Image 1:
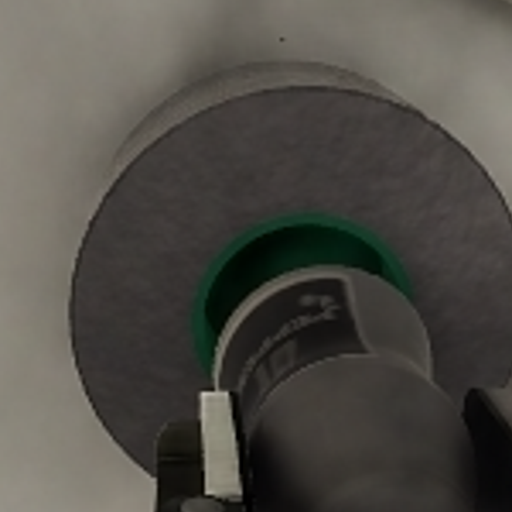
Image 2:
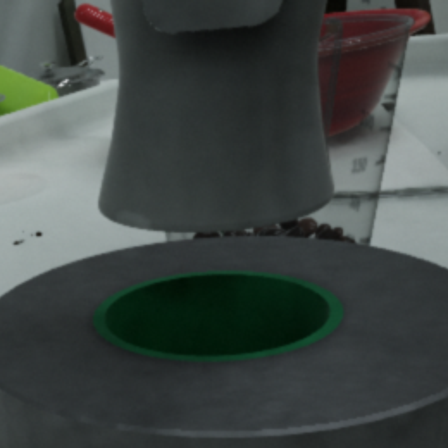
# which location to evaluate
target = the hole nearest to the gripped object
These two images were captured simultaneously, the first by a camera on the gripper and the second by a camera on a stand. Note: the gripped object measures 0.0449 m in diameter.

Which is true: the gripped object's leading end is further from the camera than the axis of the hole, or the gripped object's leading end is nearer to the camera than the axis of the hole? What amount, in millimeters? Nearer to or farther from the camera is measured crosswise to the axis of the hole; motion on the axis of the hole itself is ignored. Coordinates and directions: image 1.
Further, 1 mm
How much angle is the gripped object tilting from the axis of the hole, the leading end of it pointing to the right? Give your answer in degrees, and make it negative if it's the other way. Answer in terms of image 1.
-1
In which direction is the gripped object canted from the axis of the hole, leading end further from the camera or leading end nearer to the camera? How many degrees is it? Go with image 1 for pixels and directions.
Further, 1 degree
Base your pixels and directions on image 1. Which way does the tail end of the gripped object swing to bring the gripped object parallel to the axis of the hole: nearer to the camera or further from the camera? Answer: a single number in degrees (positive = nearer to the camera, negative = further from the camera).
-1
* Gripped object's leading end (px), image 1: (322, 370)
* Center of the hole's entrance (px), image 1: (304, 322)
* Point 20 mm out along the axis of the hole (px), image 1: (316, 359)
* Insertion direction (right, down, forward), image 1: [0.00, -0.36, 0.93]
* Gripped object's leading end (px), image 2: (210, 199)
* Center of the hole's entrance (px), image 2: (212, 310)
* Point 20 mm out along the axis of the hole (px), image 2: (213, 220)
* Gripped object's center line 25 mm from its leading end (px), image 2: (214, 68)
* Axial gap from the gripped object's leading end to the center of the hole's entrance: 25 mm
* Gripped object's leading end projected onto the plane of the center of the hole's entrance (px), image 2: (210, 312)
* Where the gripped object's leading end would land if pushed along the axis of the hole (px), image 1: (307, 324)
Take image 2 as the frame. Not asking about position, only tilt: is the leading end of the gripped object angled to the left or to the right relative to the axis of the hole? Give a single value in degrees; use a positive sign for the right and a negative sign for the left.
-1
